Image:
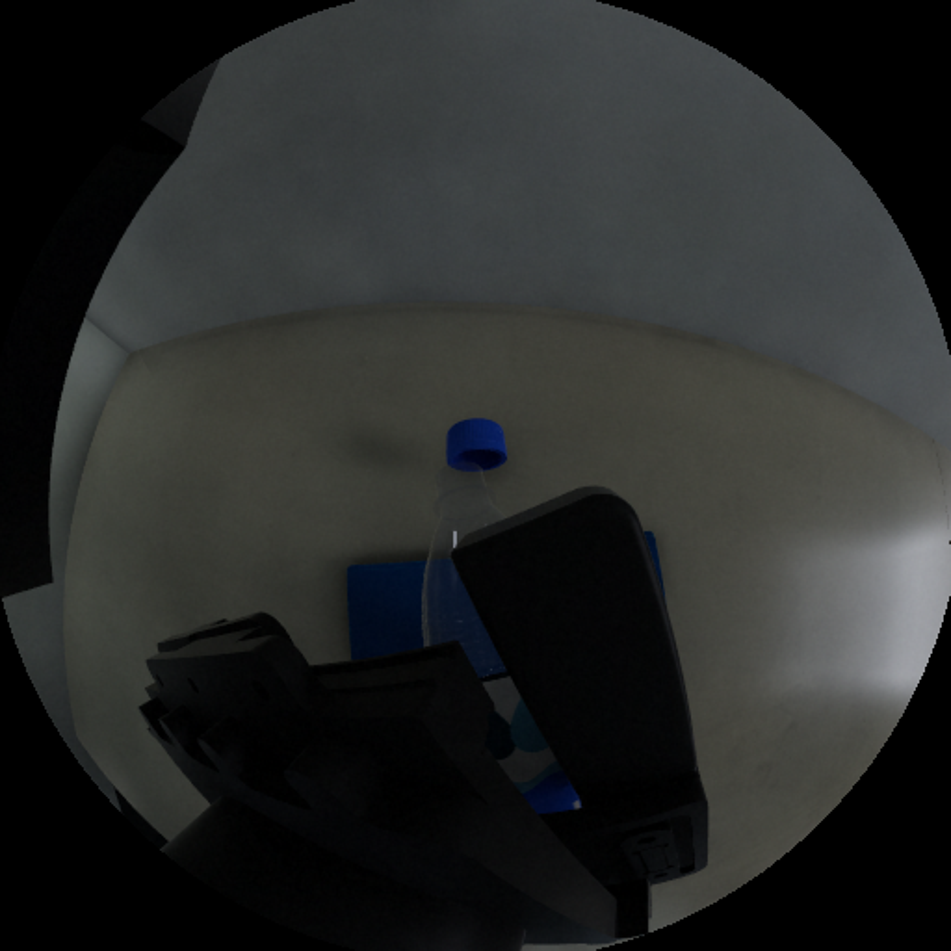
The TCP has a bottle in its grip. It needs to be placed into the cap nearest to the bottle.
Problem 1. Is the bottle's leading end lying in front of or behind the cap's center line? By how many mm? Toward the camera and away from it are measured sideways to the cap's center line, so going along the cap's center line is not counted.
Unclear from this view: somewhere between 2.0 mm in front and 8.0 mm behind. A closer look or another angle would help.
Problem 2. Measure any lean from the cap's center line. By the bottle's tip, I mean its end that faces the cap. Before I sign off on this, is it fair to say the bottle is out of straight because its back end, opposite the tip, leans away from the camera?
No
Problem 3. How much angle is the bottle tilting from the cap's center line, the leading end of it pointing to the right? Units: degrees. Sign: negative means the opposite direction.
-9.3
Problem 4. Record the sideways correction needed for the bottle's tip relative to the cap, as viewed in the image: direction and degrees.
Right, 9.3°
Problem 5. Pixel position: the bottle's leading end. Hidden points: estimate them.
(458, 476)
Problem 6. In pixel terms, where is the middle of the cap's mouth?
(476, 460)
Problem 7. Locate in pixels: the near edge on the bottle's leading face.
(456, 462)
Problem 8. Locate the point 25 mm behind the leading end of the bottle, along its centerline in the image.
(468, 518)
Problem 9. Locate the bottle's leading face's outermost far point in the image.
(460, 489)
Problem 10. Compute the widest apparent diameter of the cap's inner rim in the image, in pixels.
50
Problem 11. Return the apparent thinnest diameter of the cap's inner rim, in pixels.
20
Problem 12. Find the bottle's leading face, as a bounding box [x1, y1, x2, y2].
[434, 461, 482, 490]
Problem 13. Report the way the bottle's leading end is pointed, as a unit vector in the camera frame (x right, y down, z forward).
[-0.22, -0.81, 0.55]
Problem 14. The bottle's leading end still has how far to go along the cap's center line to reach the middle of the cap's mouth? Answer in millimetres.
7.2 mm
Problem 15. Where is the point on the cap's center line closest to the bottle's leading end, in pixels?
(477, 473)
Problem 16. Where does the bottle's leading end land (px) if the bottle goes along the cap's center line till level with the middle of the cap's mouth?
(457, 463)
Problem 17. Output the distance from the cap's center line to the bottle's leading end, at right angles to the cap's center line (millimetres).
10.5
